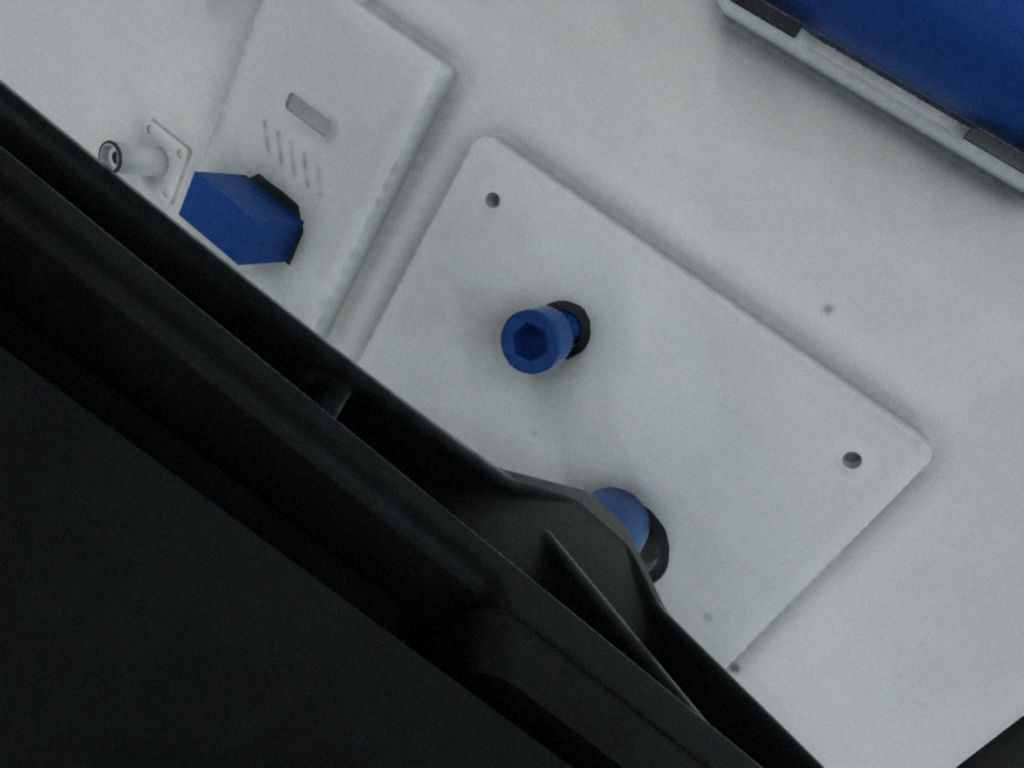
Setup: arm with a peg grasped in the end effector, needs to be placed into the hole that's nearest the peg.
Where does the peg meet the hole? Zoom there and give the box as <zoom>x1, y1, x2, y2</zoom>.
<zoom>540, 420, 750, 630</zoom>
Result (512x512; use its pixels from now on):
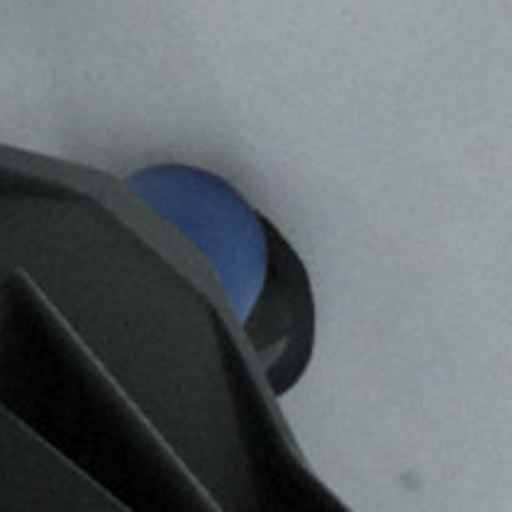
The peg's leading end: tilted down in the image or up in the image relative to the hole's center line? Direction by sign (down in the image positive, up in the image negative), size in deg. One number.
6
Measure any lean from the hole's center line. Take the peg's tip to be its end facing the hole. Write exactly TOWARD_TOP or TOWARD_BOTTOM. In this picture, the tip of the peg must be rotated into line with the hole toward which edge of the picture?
TOWARD_TOP
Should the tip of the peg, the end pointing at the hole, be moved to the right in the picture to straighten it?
Yes
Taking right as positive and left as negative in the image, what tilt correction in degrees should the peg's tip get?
5°
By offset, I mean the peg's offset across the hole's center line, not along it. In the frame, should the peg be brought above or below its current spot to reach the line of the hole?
Below
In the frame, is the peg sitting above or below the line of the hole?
Above
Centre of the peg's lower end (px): [178, 249]
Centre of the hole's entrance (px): [197, 302]
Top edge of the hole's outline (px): [200, 213]
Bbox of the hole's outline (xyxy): [108, 212, 290, 390]
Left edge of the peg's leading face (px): [91, 237]
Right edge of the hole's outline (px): [291, 319]
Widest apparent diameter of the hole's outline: 193 px
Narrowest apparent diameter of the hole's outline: 165 px
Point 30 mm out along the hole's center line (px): [89, 456]
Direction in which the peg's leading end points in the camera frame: [0.33, -0.11, 0.94]
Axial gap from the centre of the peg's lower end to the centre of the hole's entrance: 2.0 mm
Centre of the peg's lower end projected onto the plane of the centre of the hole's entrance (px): [184, 241]
